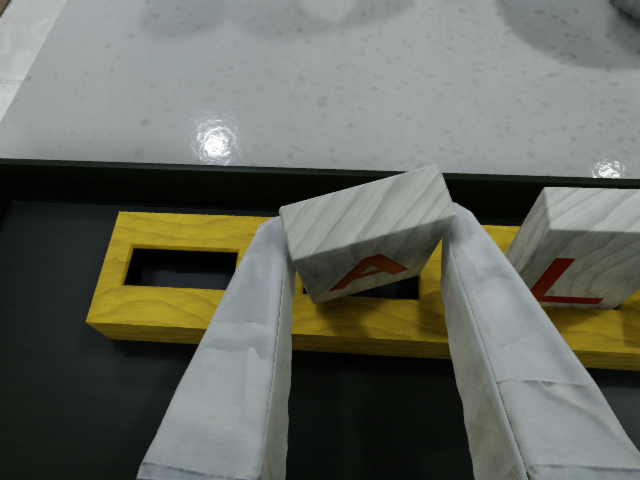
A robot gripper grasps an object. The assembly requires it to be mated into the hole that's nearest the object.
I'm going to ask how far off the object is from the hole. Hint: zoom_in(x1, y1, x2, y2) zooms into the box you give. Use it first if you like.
zoom_in(250, 80, 540, 370)
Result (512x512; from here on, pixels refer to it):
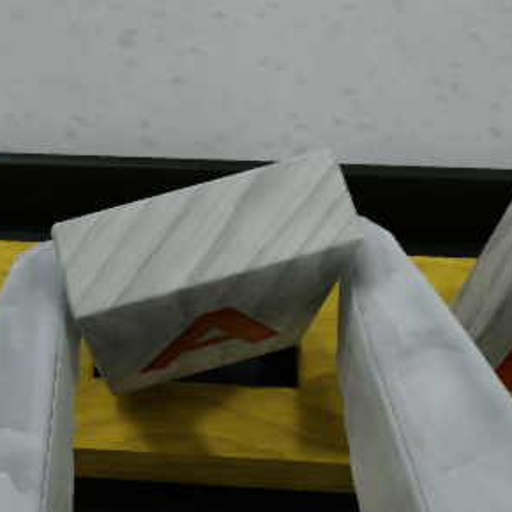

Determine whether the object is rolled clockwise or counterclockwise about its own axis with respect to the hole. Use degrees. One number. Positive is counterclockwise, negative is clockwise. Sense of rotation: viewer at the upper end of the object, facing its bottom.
19

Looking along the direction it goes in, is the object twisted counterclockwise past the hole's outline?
Yes.

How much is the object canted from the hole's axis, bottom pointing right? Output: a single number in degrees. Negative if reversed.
-1

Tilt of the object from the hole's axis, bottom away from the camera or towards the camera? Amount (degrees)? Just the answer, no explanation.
12° away

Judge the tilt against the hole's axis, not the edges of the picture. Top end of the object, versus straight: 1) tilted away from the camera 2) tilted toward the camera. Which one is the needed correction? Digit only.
1

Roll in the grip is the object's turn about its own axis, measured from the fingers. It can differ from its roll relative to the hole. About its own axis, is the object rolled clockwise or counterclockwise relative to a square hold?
Counterclockwise

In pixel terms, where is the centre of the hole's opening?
[196, 345]

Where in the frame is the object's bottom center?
[196, 337]

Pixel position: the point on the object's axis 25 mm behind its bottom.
[199, 301]

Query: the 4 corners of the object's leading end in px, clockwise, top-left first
[92, 331], [280, 279], [301, 344], [110, 397]

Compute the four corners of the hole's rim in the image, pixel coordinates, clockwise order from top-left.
[97, 304], [299, 313], [300, 388], [90, 378]

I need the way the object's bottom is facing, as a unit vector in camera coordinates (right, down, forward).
[0.06, 0.27, 0.96]

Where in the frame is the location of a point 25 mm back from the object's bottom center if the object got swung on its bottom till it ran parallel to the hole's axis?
[198, 267]

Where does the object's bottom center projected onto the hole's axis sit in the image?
[196, 335]

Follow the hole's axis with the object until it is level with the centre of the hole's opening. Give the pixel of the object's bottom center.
[195, 347]
